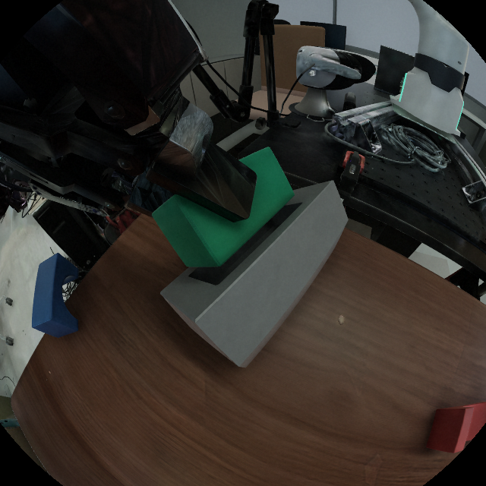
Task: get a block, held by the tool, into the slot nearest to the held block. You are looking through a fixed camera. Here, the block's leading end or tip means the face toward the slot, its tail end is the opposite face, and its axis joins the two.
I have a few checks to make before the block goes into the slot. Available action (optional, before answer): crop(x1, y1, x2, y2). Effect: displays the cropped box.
crop(120, 130, 350, 360)
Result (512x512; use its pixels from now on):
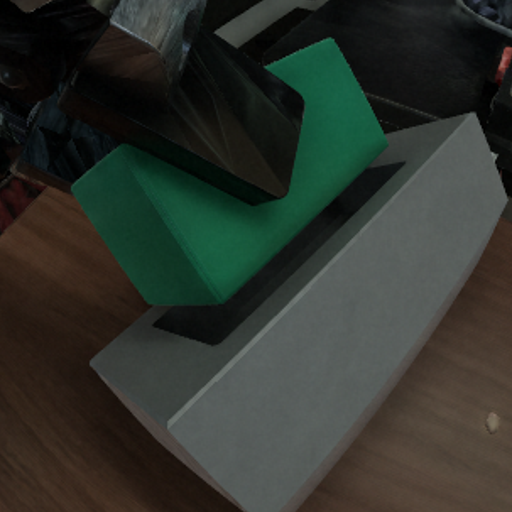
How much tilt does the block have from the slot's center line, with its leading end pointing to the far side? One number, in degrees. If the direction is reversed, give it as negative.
-1
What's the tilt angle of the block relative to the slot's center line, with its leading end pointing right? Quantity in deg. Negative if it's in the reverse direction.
-1
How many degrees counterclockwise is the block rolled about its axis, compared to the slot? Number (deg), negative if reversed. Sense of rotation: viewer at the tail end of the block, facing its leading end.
+6
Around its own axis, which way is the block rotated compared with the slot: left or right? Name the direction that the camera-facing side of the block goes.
right
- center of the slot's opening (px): (284, 239)
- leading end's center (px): (278, 219)
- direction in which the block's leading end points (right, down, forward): [0.48, 0.82, 0.31]
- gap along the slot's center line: 4.2 mm
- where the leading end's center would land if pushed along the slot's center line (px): (288, 235)
